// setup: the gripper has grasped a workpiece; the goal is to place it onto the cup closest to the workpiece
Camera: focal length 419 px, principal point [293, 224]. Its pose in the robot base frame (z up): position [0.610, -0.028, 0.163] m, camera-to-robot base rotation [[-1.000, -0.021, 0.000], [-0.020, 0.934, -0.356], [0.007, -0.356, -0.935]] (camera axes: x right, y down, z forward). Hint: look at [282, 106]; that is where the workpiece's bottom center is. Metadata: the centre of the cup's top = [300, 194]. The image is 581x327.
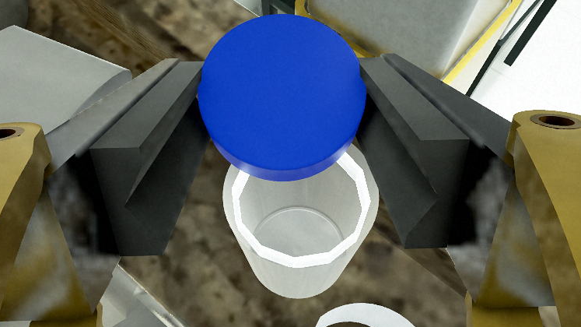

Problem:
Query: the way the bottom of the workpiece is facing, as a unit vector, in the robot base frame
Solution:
[0.00, -0.18, -0.98]
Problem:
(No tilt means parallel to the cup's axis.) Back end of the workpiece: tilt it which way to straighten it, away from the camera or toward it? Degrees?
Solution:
Away from the camera, 10°
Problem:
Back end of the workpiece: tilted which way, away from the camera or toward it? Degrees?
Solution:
Toward the camera, 10°
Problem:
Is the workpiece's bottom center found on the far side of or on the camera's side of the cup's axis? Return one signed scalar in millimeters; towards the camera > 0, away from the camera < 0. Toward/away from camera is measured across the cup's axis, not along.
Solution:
-25.4
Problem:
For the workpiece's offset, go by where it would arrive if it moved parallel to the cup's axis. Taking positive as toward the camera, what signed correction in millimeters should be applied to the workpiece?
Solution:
+25.4 mm
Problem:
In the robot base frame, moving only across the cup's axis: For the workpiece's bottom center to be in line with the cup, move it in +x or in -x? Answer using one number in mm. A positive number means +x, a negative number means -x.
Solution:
-5.8
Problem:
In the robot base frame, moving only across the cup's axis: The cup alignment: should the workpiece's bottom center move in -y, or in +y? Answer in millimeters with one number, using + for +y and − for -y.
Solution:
25.3
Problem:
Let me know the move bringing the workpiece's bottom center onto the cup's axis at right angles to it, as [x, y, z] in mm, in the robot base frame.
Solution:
[-5.8, 25.3, 0.0]
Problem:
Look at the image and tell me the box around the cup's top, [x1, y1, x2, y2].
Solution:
[232, 136, 369, 261]
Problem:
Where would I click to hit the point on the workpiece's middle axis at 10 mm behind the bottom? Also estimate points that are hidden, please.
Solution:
[282, 88]
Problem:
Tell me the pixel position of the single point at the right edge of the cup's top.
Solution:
[370, 195]
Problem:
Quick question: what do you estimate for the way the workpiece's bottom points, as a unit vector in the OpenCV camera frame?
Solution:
[-0.01, 0.18, 0.98]
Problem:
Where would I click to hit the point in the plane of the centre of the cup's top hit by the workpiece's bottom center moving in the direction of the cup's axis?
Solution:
[283, 119]
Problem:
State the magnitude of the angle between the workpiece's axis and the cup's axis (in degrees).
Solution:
10
